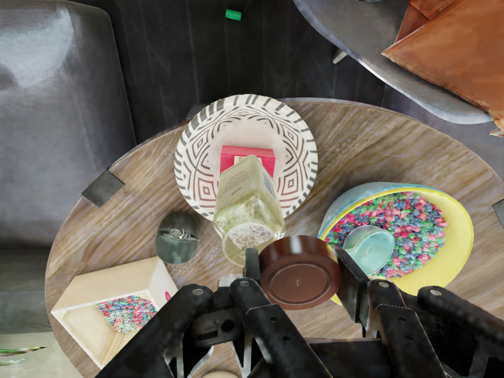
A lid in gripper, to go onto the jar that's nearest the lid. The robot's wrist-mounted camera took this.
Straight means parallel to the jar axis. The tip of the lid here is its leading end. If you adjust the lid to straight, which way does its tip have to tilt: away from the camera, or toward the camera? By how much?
Away from the camera, 5 degrees
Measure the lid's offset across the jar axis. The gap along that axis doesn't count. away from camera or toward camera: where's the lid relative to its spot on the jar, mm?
toward camera, 10 mm
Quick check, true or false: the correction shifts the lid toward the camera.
False
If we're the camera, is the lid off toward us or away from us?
toward us
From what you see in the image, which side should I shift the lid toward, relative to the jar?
The left
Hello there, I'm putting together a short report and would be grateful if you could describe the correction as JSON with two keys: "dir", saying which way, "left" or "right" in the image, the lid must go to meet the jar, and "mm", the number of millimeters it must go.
{"dir": "left", "mm": 25}
